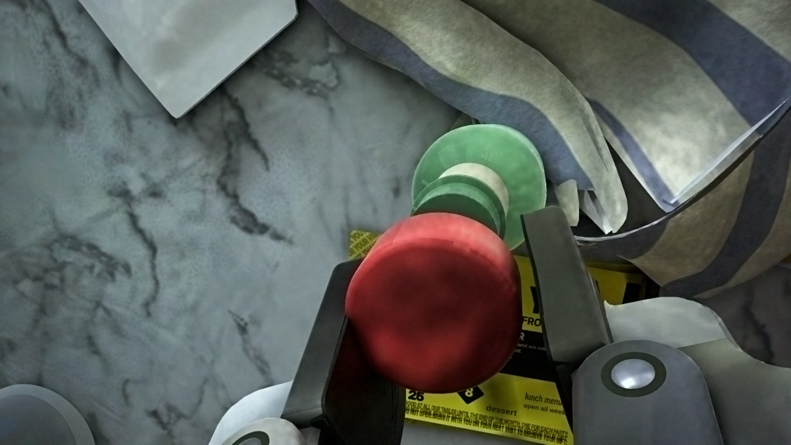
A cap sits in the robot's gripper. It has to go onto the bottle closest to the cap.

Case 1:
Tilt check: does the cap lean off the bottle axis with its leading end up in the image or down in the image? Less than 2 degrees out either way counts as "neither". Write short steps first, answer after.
Leading end at [440, 285]
10 mm back along its center line: [433, 312]
If it were straight, that would be at [435, 305]
The difference has a component of 7.9 px down in the image
At about 6.37 px/mm, that's 7.9 / 6.37 = 1.2 mm
Its rear end leans asin(1.2 / 10) = 7° that way, so its leading end points up in the image
=> up
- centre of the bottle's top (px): [451, 239]
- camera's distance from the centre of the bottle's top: 13.2 cm
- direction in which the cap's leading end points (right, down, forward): [0.18, -0.30, 0.94]
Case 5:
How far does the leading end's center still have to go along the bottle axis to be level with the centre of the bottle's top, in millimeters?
Can't tell exactly from nearly end-on: probably 29 to 43 mm. A look from the side would help.
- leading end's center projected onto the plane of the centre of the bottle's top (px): [453, 240]
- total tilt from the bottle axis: 7 degrees
